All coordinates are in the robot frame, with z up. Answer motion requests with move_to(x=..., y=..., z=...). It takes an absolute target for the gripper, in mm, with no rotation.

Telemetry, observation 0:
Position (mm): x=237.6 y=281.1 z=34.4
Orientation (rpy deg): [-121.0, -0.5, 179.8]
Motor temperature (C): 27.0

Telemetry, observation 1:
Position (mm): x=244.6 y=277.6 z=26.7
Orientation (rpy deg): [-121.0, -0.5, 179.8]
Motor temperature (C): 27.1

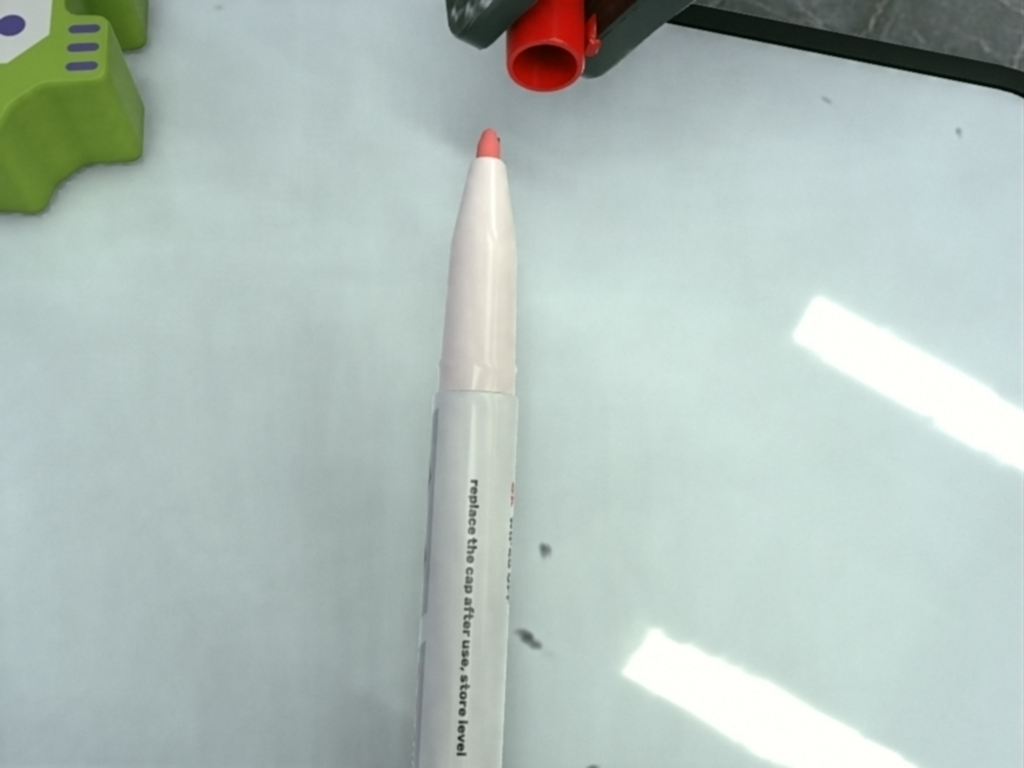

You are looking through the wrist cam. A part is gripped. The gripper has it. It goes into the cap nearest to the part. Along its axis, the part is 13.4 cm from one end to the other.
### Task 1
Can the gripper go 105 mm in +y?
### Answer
move_to(x=244.6, y=382.6, z=26.7)
